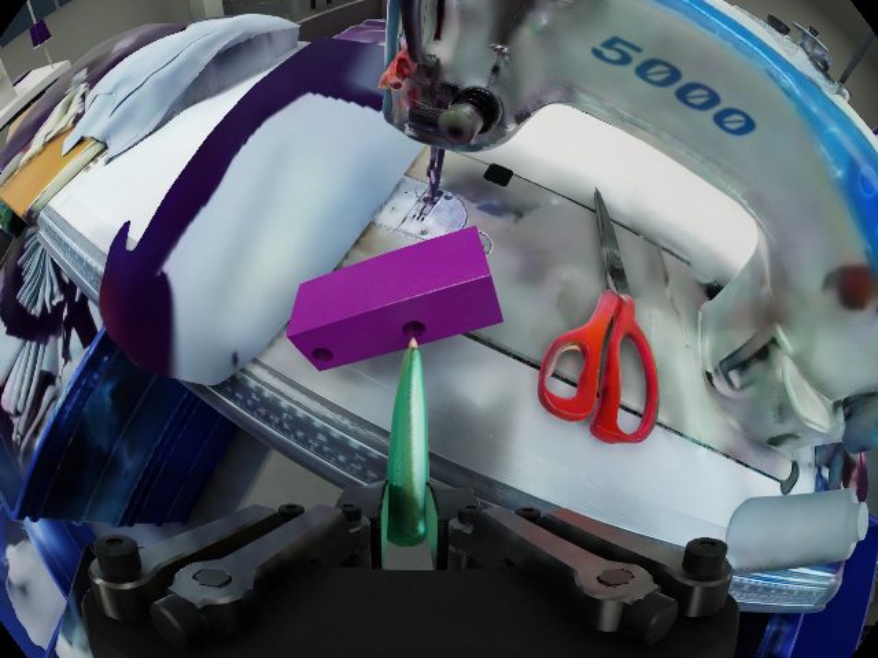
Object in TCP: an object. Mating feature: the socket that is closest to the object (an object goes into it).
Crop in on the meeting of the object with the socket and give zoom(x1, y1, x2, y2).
zoom(350, 300, 490, 440)
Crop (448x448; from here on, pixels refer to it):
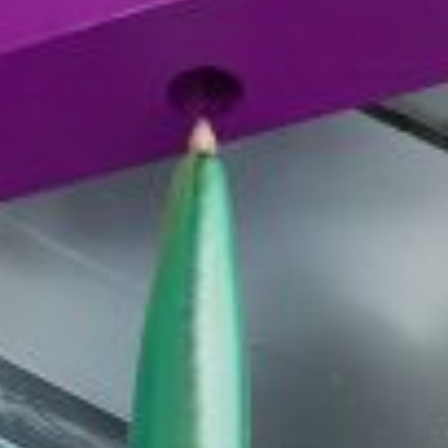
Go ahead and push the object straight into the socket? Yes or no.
No. Swing the object's rear end 5° to the right and 7° toward the viewer, pivoting on its leading end. Shift the object 3.7 mm toward the viewer. Then push it straight in.
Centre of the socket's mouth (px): [204, 93]
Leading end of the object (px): [203, 120]
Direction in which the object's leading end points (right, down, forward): [0.00, -0.82, 0.57]
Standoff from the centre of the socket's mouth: 2.1 mm
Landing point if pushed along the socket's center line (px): [202, 109]
